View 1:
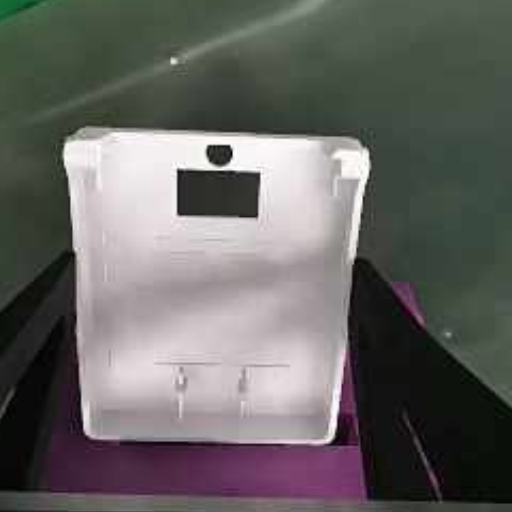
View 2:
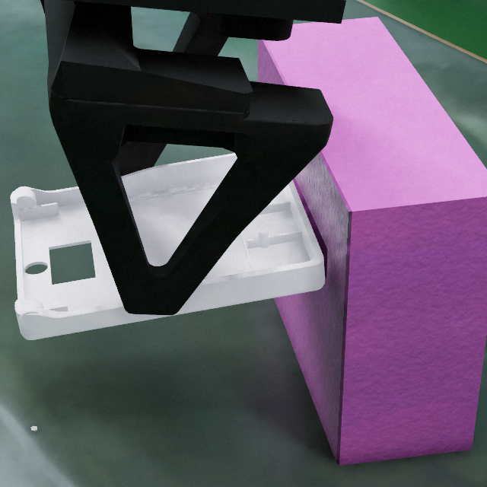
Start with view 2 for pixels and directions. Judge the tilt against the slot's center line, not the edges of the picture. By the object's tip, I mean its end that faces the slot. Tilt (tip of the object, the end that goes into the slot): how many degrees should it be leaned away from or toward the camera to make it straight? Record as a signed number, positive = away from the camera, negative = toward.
3°
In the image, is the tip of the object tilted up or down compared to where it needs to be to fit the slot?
up
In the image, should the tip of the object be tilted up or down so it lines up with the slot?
down
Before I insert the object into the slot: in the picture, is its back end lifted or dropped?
Dropped
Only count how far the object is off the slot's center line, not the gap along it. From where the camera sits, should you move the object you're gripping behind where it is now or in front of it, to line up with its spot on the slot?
Behind
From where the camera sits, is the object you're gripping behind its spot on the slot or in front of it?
In front
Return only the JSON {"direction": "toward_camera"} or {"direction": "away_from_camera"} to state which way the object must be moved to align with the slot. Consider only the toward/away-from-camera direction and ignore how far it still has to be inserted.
{"direction": "away_from_camera"}
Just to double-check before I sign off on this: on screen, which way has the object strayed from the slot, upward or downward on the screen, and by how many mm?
Downward, 3 mm
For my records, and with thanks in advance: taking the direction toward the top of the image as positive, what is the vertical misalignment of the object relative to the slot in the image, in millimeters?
-3 mm
